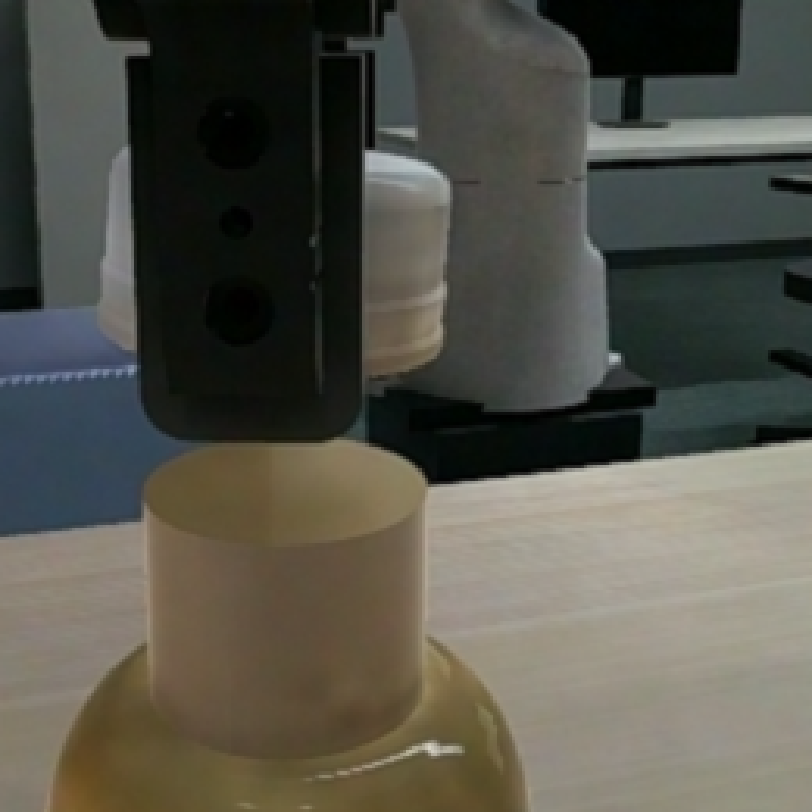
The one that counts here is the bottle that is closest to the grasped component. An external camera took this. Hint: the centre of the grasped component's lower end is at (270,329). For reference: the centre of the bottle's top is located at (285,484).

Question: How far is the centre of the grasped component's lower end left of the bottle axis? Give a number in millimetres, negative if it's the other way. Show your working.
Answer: Lower end at (270,329), bottle at (285,484)
Gap along the axis ≈ 20.0 mm
Pushed straight on, it lands at (273,487)
Its miss has a component of 12.0 px left
Scale that way ≈ 8.09 px/mm
Offset = 12.0 / 8.09 = 1.5 mm
Answer: 1.5

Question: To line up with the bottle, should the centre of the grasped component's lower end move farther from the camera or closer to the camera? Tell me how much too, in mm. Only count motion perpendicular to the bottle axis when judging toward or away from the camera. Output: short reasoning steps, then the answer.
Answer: Lower end at (270,329), bottle at (285,484)
Gap along the axis ≈ 20.0 mm
Pushed straight on, it lands at (273,487)
Its miss has a component of 3.0 px closer to the camera
Scale that way ≈ 3.1 px/mm
Offset = 3.0 / 3.1 = 1.0 mm
Answer: farther, 1.0 mm

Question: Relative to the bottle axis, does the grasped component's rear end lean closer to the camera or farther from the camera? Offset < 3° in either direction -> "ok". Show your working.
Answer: If it were straight, the grasped component would be seen about 76° from end-on
It's seen about 76° from end-on
Its rear end leans 76 - 76 = 0°
Answer: ok

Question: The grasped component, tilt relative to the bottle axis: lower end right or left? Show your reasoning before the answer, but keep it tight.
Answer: Lower end at (270,329)
10 mm back along its center line: (277,247)
If it were straight, that would be at (269,247)
The difference has a component of 7.5 px right
At about 8.45 px/mm, that's 7.5 / 8.45 = 0.9 mm
Its rear end leans asin(0.9 / 10) = 5° that way, so its lower end points left
Answer: left
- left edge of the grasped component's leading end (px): (98,317)
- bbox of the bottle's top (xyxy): [142, 435, 427, 545]
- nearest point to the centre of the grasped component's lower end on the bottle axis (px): (283,327)
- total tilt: 5°
